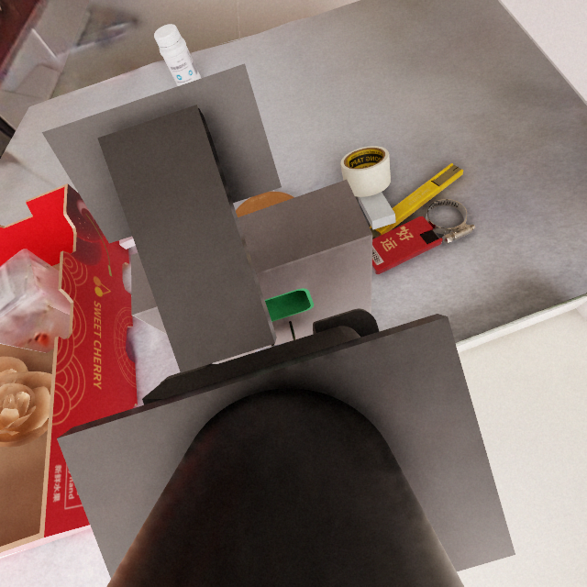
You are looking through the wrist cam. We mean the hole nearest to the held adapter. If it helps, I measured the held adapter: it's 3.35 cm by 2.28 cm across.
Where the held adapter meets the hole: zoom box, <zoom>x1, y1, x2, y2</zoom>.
<zoom>210, 250, 340, 380</zoom>
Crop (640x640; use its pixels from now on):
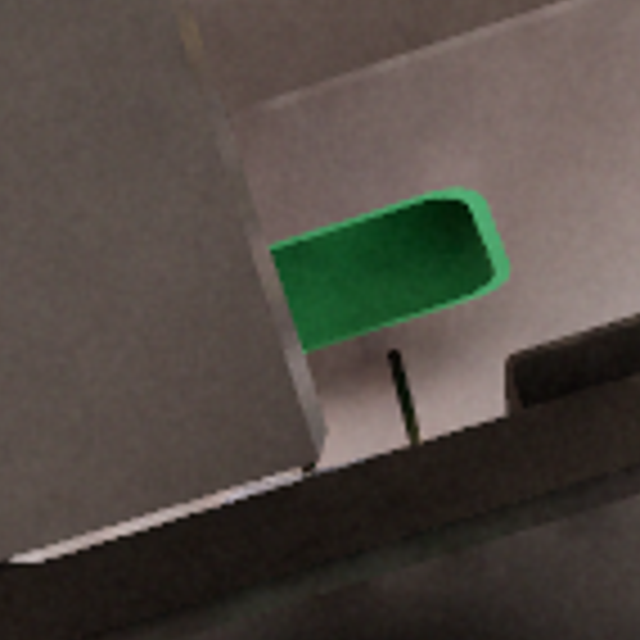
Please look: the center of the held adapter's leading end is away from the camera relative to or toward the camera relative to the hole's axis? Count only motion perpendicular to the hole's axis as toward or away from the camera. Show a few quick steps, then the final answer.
Leading end at (343, 371), hole at (325, 291)
Gap along the axis ≈ 0.7 mm
Pushed straight in, it lands at (342, 366)
Its miss has a component of 76.9 px away from the camera
Scale that way ≈ 3.58 px/mm
Offset = 76.9 / 3.58 = 21.5 mm
Final answer: away
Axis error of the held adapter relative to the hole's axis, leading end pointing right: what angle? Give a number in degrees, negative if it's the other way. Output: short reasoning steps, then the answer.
Leading end at (343, 371)
10 mm back along its center line: (361, 447)
If it were straight, that would be at (362, 447)
The difference has a component of 1.0 px left
At about 8.41 px/mm, that's 1.0 / 8.41 = 0.1 mm
Its back end leans asin(0.1 / 10) = 1° that way, so its leading end points right
Final answer: 1
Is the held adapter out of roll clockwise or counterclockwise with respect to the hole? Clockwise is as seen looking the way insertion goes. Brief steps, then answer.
Across its leading end, its midline runs from (285, 386) to (401, 357)
Matched to the hole, that would run from (287, 389) to (399, 354)
So it's rolled about 8° clockwise
Final answer: clockwise
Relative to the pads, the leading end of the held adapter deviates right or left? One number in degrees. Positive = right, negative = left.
1
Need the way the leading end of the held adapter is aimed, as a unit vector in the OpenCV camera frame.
[-0.23, -0.85, 0.47]
